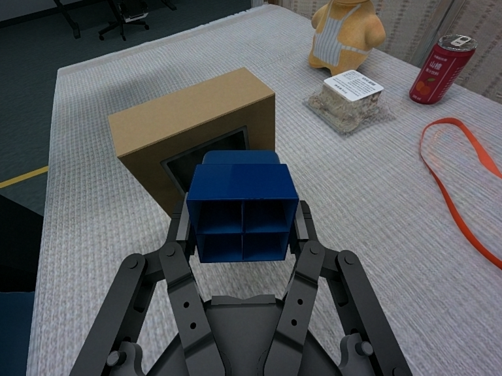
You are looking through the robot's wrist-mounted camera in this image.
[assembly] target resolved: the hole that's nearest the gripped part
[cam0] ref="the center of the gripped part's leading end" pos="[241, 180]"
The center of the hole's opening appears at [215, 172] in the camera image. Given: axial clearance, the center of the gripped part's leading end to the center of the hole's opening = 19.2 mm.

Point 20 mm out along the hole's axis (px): [224, 188]
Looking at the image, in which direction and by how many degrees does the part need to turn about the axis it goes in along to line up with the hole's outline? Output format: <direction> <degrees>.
counterclockwise 11
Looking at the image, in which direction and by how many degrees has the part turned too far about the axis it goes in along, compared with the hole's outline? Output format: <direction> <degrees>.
clockwise 11
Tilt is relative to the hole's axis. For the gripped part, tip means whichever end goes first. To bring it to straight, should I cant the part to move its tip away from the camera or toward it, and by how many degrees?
Tip toward the camera, 21°
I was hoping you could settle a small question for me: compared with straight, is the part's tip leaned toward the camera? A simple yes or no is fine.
No
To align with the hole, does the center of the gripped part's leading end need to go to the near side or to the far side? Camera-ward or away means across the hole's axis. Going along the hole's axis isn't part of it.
Near side
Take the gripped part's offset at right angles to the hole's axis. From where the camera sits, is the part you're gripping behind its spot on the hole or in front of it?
Behind
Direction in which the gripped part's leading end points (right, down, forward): [-0.05, -0.63, 0.78]
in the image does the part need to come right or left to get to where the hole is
left
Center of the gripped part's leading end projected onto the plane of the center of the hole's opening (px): [232, 166]
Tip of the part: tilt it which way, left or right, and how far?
20° to the left
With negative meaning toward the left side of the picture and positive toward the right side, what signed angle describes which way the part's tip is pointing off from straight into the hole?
+20°
